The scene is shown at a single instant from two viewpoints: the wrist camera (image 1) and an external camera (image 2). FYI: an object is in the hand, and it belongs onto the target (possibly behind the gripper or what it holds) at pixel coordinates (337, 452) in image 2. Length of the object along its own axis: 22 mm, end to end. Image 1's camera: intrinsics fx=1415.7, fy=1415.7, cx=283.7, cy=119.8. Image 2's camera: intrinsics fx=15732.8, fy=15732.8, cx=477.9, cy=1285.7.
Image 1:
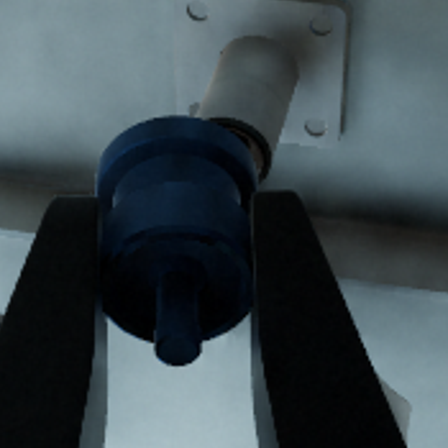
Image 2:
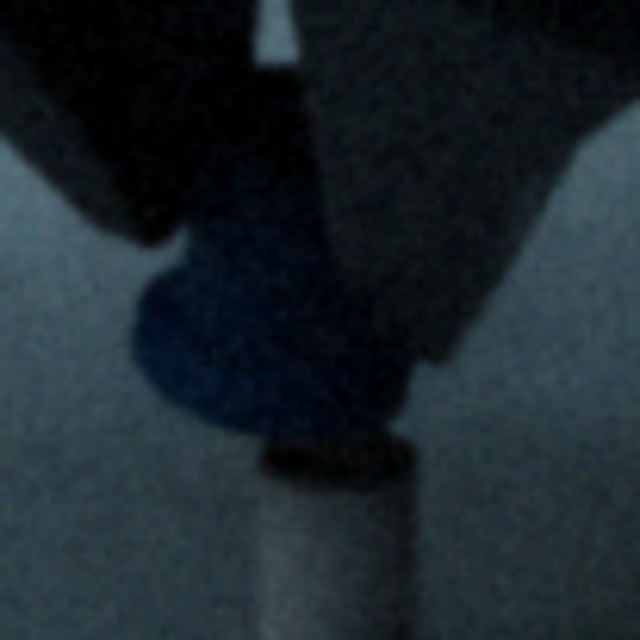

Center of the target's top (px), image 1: [227, 157]
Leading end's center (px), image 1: [176, 177]
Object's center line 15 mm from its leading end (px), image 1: [177, 289]
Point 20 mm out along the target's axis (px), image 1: [174, 301]
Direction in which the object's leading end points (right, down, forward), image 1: [-0.07, -0.58, 0.81]
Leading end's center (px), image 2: [265, 377]
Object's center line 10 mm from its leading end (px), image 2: [305, 210]
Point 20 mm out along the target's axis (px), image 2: [330, 93]
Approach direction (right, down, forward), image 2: [0.01, 0.90, 0.43]
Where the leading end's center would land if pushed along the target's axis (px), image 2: [267, 443]
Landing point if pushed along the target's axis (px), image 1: [186, 154]
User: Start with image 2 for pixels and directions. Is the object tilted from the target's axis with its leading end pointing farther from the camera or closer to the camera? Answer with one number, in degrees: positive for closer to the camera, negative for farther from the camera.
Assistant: -6
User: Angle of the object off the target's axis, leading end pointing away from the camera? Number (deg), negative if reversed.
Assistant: 6
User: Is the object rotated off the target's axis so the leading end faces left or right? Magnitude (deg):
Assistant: 13 degrees left
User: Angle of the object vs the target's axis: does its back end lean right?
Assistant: Yes
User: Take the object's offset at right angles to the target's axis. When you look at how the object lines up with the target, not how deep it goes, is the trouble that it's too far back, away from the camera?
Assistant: Yes
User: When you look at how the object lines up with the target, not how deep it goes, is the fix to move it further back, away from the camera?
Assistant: No
